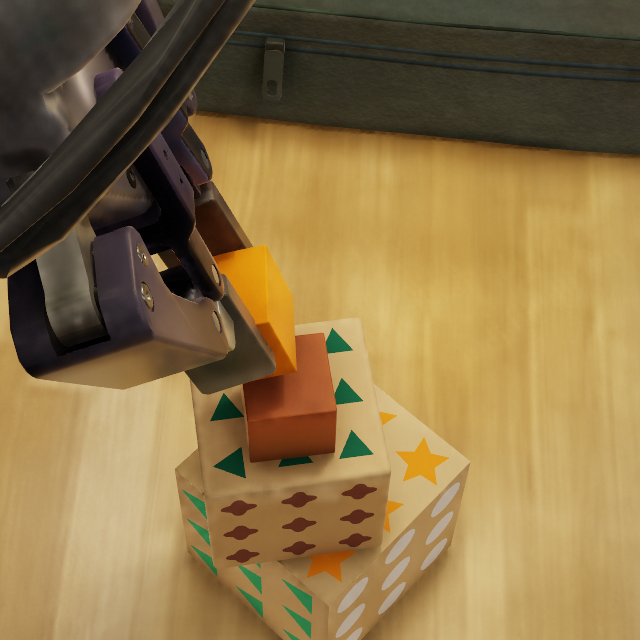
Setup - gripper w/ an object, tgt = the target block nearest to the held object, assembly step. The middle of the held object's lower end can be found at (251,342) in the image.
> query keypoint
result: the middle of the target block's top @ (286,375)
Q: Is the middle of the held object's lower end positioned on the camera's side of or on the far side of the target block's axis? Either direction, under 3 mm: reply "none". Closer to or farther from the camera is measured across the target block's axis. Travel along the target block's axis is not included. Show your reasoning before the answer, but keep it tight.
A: Lower end at (251,342), target block at (286,375)
Gap along the axis ≈ 4.9 mm
Pushed straight on, it lands at (251,351)
Its miss has a component of 24.8 px away from the camera
Scale that way ≈ 3.11 px/mm
Offset = 24.8 / 3.11 = 8.0 mm
Answer: Far side

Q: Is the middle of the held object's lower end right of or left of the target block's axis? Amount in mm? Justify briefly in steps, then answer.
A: Lower end at (251,342), target block at (286,375)
Gap along the axis ≈ 4.9 mm
Pushed straight on, it lands at (251,351)
Its miss has a component of 34.0 px left
Scale that way ≈ 3.61 px/mm
Offset = 34.0 / 3.61 = 9.4 mm
Answer: Left, 9.4 mm

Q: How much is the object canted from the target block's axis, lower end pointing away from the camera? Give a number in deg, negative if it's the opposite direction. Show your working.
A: Lower end at (251,342)
10 mm back along its center line: (239,323)
If it were straight, that would be at (250,323)
The difference has a component of 1.3 px away from the camera
At about 3.14 px/mm, that's 1.3 / 3.14 = 0.4 mm
Its tail end leans asin(0.4 / 10) = 2° that way, so its lower end points towards the camera
Answer: -2

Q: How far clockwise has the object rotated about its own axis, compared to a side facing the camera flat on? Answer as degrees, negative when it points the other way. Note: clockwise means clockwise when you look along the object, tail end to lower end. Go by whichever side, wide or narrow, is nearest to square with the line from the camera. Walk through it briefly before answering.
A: Across its lower end, its midline runs from (207,351) to (295,333)
Square to the camera, that would run from (211,366) to (290,319)
So it's rolled about 24° clockwise
Answer: 24

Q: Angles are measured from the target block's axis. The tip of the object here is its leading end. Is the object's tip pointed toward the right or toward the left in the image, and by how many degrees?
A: Toward the right, 17°

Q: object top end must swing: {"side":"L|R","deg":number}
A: {"side":"R","deg":17}
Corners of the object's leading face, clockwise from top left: (207,314), (293,296), (297,372), (208,390)
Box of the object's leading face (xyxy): [207, 296, 297, 390]
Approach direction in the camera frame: [-0.02, 0.53, 0.85]
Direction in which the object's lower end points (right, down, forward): [0.27, 0.54, 0.80]
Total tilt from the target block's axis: 17°
